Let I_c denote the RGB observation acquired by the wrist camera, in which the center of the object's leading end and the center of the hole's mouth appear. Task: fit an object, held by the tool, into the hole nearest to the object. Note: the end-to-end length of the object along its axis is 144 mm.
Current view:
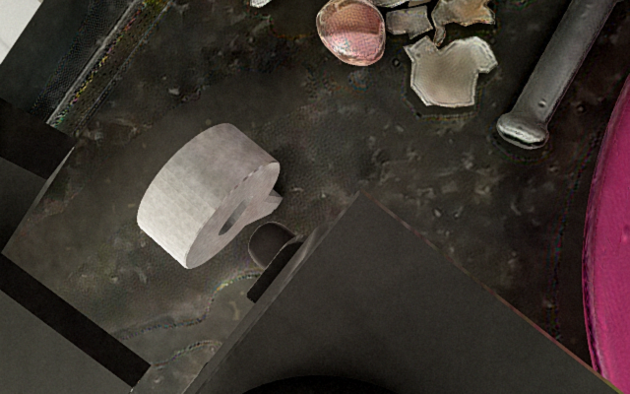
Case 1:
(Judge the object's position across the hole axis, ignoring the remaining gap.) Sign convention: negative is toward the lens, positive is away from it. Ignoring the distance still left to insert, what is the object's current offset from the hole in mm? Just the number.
-5
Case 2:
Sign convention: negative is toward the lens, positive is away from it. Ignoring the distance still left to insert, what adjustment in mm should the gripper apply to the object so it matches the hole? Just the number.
5
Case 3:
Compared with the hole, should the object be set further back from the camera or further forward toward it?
Further back
